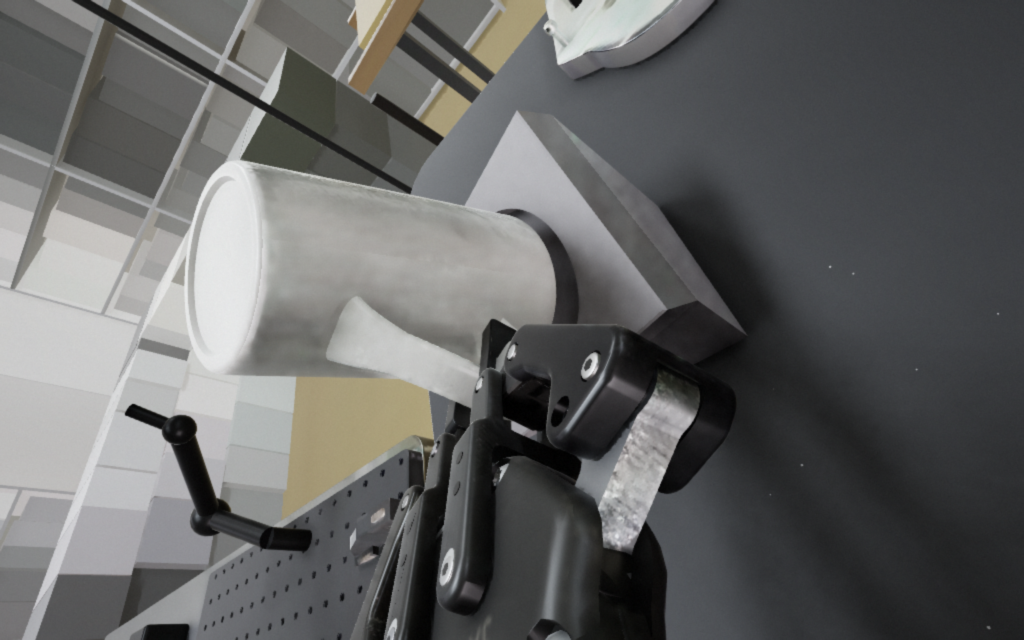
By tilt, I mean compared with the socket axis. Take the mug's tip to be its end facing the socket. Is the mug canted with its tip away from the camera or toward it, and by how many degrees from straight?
Tip away from the camera, 8°

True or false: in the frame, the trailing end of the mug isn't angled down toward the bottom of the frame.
True

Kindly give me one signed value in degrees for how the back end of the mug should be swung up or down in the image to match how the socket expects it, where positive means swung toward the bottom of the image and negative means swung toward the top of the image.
+12°
